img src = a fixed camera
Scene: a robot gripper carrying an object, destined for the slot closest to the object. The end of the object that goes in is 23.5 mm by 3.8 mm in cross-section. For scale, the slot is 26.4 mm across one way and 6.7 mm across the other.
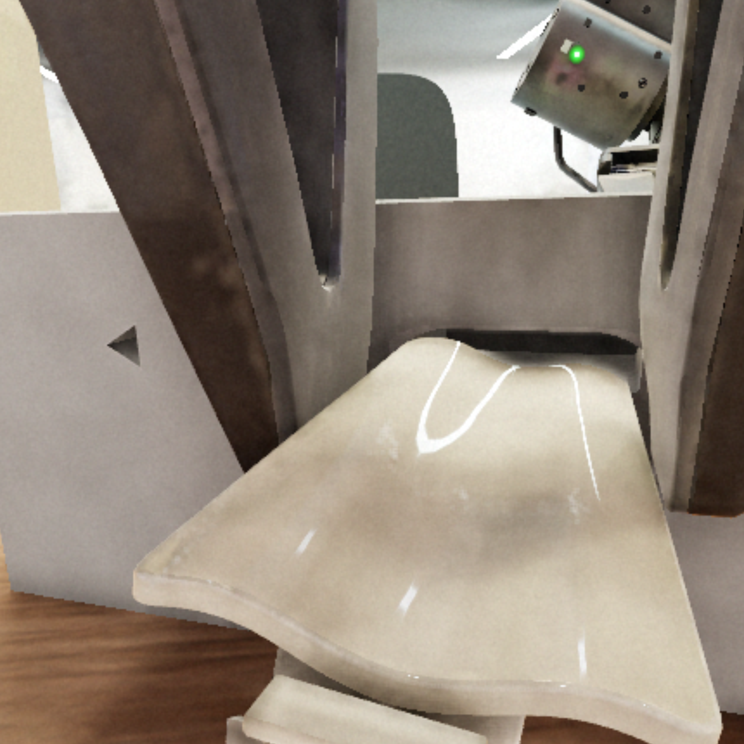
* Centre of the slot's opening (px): (517, 360)
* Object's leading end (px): (514, 365)
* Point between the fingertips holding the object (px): (487, 454)
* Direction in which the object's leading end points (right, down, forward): [0.25, -0.29, 0.92]
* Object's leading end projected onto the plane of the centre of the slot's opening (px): (517, 360)
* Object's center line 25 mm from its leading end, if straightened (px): (468, 431)
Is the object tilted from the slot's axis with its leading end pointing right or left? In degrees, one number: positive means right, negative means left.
-4
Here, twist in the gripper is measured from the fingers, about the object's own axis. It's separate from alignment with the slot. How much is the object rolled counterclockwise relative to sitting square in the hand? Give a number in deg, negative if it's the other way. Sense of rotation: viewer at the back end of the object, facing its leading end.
-10
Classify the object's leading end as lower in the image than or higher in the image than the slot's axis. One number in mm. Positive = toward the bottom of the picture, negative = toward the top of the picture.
0.0
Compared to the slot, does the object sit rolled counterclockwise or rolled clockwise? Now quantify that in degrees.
10 degrees clockwise
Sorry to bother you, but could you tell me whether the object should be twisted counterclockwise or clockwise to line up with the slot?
Counterclockwise
